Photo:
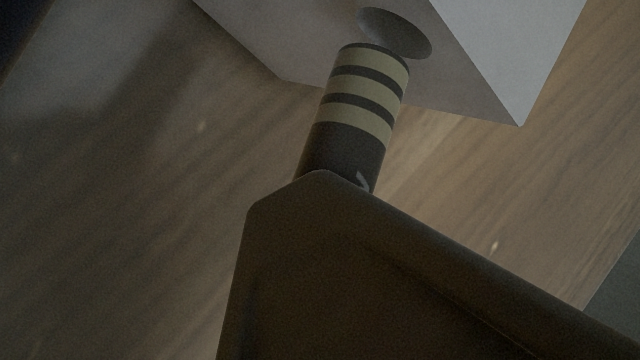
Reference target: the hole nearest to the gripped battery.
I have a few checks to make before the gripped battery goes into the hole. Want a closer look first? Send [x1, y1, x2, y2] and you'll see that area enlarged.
[220, 0, 450, 230]
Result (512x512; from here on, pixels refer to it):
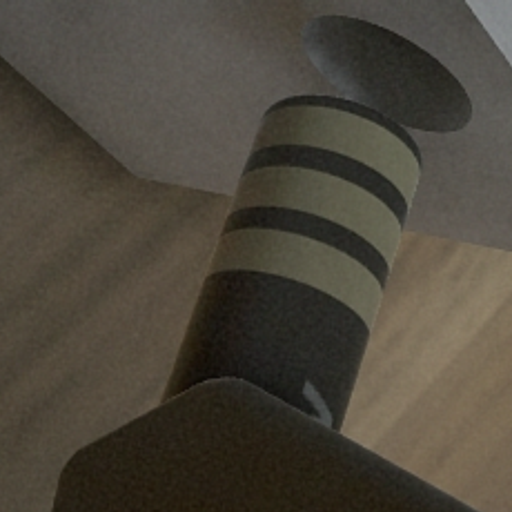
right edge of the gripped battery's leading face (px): (424, 156)
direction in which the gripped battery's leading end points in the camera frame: [0.31, -0.90, 0.30]
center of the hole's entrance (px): (385, 76)
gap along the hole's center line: 3.0 mm
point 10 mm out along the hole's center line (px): (305, 218)
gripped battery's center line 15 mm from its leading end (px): (273, 346)
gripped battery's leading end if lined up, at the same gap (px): (361, 118)
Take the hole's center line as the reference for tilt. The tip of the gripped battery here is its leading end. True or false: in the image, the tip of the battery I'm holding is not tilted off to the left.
False
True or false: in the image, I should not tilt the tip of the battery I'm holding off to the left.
True
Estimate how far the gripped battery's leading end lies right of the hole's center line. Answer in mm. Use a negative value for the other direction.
-0.5
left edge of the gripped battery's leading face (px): (268, 96)
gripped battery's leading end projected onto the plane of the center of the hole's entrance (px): (370, 85)
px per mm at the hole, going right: 16.8
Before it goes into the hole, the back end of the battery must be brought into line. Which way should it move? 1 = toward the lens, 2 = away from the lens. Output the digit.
2
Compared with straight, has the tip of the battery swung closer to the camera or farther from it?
farther
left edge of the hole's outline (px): (302, 28)
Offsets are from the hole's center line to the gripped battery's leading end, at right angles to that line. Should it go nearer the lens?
Yes
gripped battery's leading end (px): (347, 126)
